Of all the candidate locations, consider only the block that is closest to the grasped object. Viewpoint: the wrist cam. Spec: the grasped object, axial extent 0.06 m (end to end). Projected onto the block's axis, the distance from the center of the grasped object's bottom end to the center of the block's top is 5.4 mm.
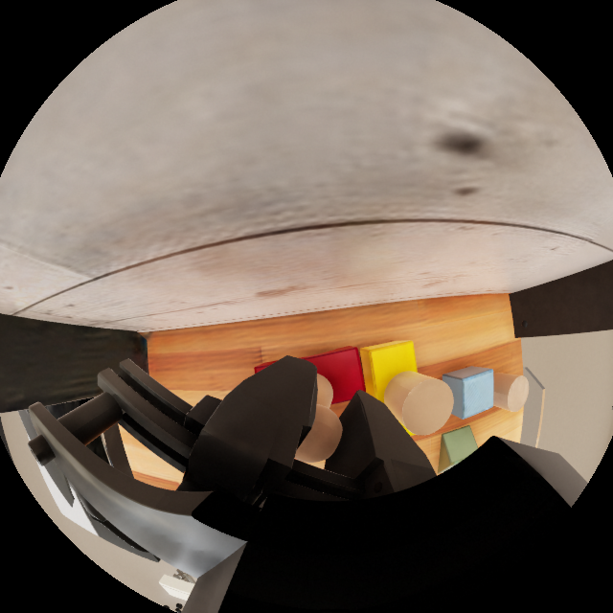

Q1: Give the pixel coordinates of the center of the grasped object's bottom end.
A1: [310, 394]
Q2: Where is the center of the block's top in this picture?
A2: [310, 383]
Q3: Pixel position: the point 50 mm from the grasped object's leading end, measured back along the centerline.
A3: [311, 432]
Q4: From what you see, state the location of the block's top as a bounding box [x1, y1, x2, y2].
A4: [253, 346, 367, 416]
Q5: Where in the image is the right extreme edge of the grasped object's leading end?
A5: [333, 393]
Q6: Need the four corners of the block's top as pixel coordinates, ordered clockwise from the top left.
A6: [253, 367], [357, 346], [367, 397], [264, 416]
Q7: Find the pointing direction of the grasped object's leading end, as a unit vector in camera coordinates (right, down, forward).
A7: [0.01, 0.12, 0.99]
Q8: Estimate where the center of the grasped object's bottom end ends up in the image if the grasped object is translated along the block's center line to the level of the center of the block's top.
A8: [310, 392]
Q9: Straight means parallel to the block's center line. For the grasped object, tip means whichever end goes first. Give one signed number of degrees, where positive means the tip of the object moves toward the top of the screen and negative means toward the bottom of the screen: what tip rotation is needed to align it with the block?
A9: -2
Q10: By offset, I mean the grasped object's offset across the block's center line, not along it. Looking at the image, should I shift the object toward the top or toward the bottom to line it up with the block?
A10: Shift it toward the top of the image.
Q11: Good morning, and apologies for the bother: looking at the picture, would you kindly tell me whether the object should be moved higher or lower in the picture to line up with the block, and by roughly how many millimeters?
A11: Higher, by 4.8 mm
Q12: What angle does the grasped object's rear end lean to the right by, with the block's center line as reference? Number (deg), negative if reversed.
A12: 2
